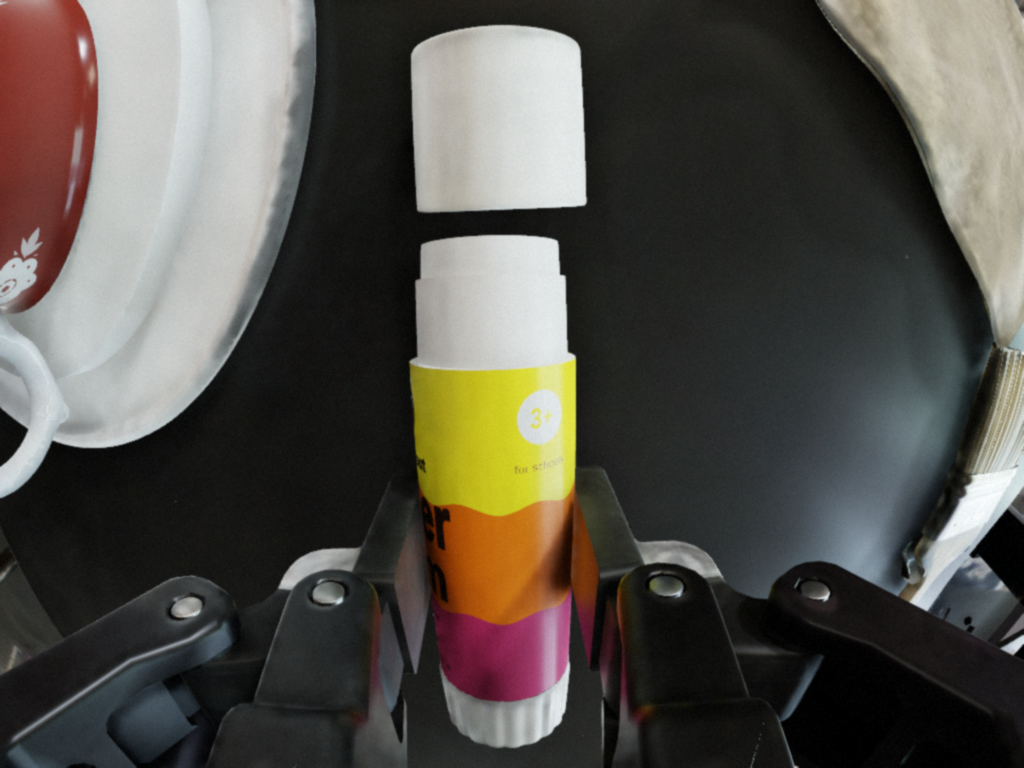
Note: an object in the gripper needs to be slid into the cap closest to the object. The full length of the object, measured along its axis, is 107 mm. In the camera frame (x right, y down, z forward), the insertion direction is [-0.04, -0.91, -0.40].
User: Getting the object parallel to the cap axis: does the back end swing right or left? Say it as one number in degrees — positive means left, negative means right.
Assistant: -1.1
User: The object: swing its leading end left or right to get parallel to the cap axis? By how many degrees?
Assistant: 1.1° left
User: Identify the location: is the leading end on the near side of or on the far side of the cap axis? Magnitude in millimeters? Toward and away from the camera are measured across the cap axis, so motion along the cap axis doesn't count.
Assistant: Unclear from this view: probably between 9.0 mm to the near side and 11.0 mm to the far side. A closer look or another angle would help.
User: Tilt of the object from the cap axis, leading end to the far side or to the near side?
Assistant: far side
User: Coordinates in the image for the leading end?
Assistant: [489, 241]
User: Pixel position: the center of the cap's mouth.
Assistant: [501, 205]
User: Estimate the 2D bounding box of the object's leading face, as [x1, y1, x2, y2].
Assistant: [421, 232, 557, 248]
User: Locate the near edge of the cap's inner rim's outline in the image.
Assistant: [503, 209]
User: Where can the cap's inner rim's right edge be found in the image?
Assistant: [578, 204]
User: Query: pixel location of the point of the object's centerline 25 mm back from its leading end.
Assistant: [493, 382]
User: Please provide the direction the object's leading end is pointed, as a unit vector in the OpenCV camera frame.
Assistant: [-0.02, -0.98, -0.19]
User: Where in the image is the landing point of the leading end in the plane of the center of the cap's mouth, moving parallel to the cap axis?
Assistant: [487, 207]
